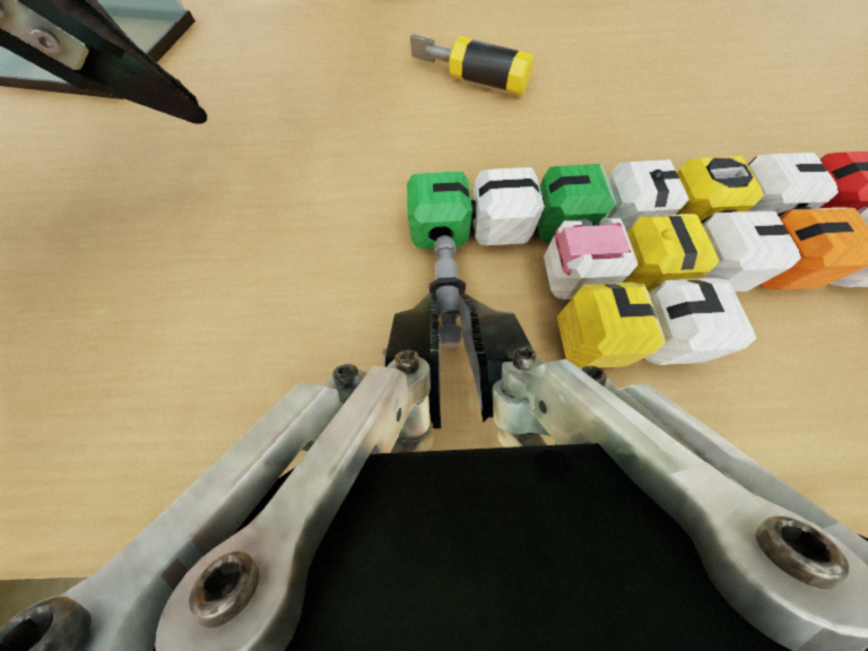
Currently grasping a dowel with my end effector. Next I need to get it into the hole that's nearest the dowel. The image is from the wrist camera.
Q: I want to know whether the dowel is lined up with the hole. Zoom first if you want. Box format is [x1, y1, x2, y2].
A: [370, 200, 490, 320]
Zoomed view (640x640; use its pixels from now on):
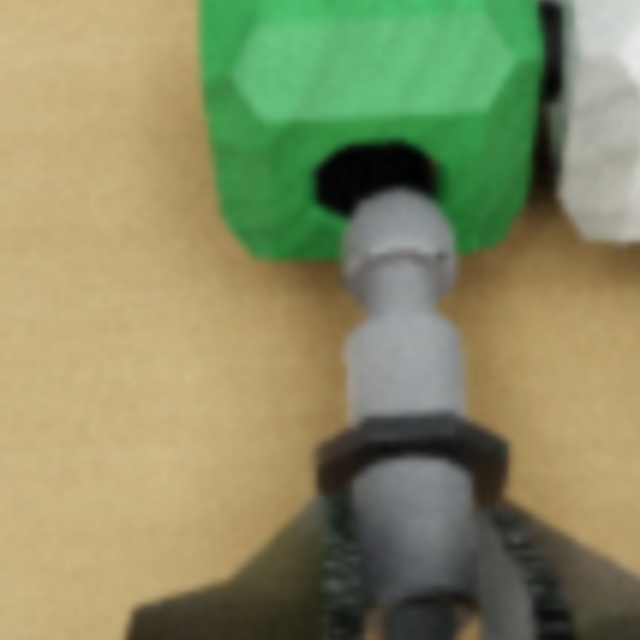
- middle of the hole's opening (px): (375, 187)
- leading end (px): (396, 215)
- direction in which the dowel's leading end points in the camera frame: [-0.03, -0.93, 0.38]
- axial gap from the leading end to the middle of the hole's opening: 0.1 cm
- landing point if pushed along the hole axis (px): (395, 203)
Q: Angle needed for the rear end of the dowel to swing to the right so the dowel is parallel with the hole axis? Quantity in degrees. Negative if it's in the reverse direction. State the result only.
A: 0
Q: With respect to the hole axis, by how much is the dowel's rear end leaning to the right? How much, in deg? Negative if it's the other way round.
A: 0
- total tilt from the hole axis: 1 degree
